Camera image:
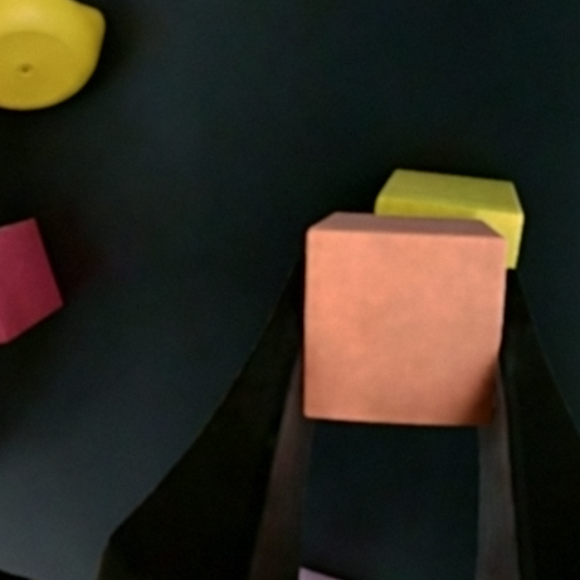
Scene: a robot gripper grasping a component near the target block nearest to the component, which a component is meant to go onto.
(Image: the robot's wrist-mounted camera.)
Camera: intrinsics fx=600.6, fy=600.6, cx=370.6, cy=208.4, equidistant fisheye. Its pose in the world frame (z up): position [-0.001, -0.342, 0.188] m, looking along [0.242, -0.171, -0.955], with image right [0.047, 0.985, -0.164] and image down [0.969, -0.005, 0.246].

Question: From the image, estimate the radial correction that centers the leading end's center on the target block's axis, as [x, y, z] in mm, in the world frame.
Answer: [-1.9, 7.8, 0.0]
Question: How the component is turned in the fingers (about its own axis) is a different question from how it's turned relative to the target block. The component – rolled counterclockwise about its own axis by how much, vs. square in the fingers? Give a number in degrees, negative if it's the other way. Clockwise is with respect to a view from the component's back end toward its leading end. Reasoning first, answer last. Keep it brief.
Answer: Across its leading end, its midline runs from x=330, y=287 to x=479, y=294
Square in the fingers, that would run from x=330, y=287 to x=479, y=294
So it's rolled about 0°
Answer: 0
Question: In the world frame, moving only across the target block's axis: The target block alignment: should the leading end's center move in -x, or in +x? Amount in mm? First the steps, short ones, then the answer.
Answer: Move right ≈ 7.2 mm, along [0.23, 0.97, 0.00]
Move away from the camera ≈ -3.7 mm, along [0.97, -0.23, 0.00]
x: 7.2 × 0.23 + -3.7 × 0.97 = -1.9 mm
Answer: 1.9 mm -x
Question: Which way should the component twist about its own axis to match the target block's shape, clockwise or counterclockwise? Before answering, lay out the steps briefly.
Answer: Across its leading end, its midline runs from x=330, y=287 to x=479, y=294
Matched to the target block, that would run from x=330, y=282 to x=479, y=299
So it's rolled about 4° counterclockwise
Answer: Clockwise
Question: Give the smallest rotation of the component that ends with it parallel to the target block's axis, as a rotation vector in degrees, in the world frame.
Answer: [6, 10, 0]
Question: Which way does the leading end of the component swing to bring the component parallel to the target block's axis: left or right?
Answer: Right
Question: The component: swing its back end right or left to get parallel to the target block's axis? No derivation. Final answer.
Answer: Left
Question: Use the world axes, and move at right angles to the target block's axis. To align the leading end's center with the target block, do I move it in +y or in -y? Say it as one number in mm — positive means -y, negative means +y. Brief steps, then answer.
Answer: Move right ≈ 7.2 mm, along [0.23, 0.97, 0.00]
Move away from the camera ≈ -3.7 mm, along [0.97, -0.23, 0.00]
y: 7.2 × 0.97 + -3.7 × -0.23 = 7.8 mm
Answer: -7.8
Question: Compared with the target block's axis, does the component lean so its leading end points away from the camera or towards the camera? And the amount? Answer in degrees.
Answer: 11° away
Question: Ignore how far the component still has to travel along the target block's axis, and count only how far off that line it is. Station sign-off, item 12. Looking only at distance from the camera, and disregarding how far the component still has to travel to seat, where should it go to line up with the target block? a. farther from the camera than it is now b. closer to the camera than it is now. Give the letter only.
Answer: b
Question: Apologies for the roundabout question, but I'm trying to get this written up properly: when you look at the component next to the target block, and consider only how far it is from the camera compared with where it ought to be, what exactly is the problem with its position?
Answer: It's too far from the camera
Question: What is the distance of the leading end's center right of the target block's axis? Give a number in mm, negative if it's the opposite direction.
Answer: -7.2
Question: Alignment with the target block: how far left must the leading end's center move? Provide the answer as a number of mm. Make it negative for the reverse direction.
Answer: -7.2
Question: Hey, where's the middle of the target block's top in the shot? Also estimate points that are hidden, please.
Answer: x=440, y=274
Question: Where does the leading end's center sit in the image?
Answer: x=405, y=291
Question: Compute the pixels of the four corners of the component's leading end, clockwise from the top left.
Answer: x=332, y=212, x=484, y=218, x=474, y=365, x=328, y=358
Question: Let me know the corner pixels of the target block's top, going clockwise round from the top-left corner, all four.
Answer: x=374, y=195, x=524, y=213, x=500, y=347, x=362, y=328
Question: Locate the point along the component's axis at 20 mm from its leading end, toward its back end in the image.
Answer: x=404, y=312
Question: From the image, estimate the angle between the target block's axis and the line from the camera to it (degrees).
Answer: 21
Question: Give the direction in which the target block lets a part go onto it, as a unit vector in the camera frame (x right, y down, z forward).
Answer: [0.16, -0.25, 0.96]
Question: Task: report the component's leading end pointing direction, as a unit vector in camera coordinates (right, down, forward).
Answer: [0.06, -0.08, 1.00]
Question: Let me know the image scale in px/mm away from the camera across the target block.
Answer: 3.9
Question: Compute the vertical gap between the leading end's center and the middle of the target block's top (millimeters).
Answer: 6.2
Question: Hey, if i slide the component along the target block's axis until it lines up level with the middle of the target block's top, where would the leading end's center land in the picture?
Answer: x=407, y=281
